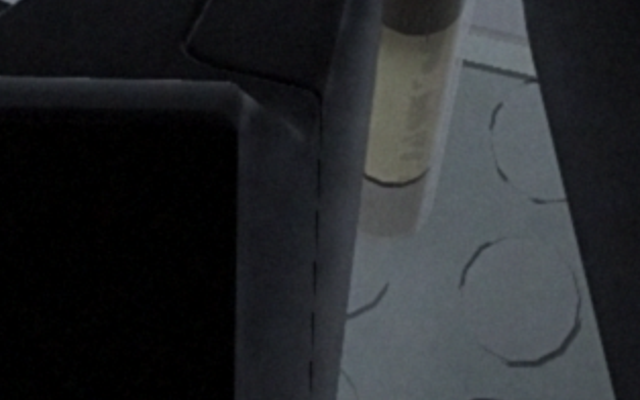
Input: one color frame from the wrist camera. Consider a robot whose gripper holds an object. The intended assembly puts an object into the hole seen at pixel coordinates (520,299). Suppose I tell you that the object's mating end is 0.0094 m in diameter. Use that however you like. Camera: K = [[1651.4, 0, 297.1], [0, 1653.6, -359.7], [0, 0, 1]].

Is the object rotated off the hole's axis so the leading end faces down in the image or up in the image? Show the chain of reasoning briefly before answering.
Leading end at [384, 195]
30 mm back along its center line: [405, 52]
If it were straight, that would be at [376, 199]
The difference has a component of 147.5 px up in the image
At about 12.59 px/mm, that's 147.5 / 12.59 = 11.7 mm
Its rear end leans asin(11.7 / 30) = 23° that way, so its leading end points down in the image
=> down
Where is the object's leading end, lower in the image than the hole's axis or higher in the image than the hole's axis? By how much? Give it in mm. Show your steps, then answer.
Leading end at [384, 195], hole at [520, 299]
Gap along the axis ≈ 5.3 mm
Pushed straight in, it lands at [385, 195]
Its miss has a component of 104.2 px up in the image
Scale that way ≈ 10.65 px/mm
Offset = 104.2 / 10.65 = 9.8 mm
=> higher, 9.8 mm
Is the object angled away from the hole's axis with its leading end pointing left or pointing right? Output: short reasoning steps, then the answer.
Leading end at [384, 195]
30 mm back along its center line: [405, 52]
If it were straight, that would be at [376, 199]
The difference has a component of 31.7 px right
At about 12.09 px/mm, that's 31.7 / 12.09 = 2.6 mm
Its rear end leans asin(2.6 / 30) = 5° that way, so its leading end points left
=> left
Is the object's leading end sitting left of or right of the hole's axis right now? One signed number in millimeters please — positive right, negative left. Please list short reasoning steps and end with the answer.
Leading end at [384, 195], hole at [520, 299]
Gap along the axis ≈ 5.3 mm
Pushed straight in, it lands at [385, 195]
Its miss has a component of 132.3 px left
Scale that way ≈ 10.02 px/mm
Offset = 132.3 / 10.02 = 13.2 mm
=> -13.2
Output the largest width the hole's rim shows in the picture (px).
127 px
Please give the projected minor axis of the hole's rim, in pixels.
117 px
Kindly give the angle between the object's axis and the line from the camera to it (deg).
23°
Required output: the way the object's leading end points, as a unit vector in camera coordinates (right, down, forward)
[-0.02, 0.66, 0.75]
